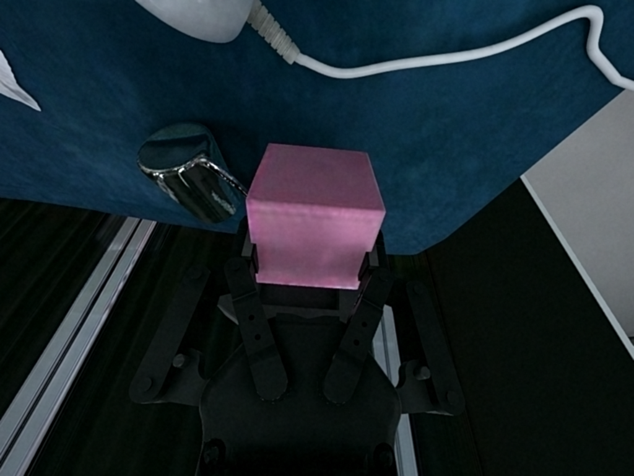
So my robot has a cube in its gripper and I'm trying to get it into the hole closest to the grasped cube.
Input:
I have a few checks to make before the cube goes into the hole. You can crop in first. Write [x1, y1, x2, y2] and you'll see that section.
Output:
[200, 120, 400, 320]
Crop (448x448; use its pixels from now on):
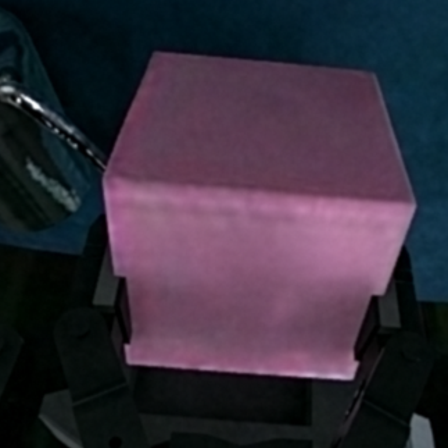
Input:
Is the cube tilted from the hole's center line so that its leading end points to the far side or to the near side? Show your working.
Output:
If it were straight, the cube would be seen about 30° from end-on
It's seen about 43° from end-on
Its tail end leans 43 - 30 = 13° to the far side, so its leading end points to the near side
So: near side
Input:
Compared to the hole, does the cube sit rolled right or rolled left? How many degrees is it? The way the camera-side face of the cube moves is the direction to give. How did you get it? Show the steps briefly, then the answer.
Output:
Across its leading end, its midline runs from (145, 284) to (342, 299)
Matched to the hole, that would run from (145, 283) to (342, 300)
So it's rolled about 1° right
So: right, 1°
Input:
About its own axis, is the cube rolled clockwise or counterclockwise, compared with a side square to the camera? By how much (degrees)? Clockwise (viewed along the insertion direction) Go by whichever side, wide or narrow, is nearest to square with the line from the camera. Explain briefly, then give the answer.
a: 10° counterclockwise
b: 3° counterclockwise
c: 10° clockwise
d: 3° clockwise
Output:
Across its leading end, its midline runs from (145, 284) to (342, 299)
Square to the camera, that would run from (146, 280) to (343, 302)
So it's rolled about 3° counterclockwise
So: b
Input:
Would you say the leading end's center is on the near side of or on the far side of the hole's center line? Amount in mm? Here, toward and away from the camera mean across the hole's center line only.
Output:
far side, 0.5 mm
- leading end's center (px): (245, 291)
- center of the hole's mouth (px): (226, 335)
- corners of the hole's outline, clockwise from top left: (152, 257), (311, 272), (312, 426), (122, 412)
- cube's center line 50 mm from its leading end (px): (258, 174)
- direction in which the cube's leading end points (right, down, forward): [-0.10, 0.72, 0.69]
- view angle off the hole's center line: 26°
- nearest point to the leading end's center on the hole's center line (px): (229, 291)
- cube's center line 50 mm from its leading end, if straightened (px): (256, 200)
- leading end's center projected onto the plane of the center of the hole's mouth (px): (239, 335)
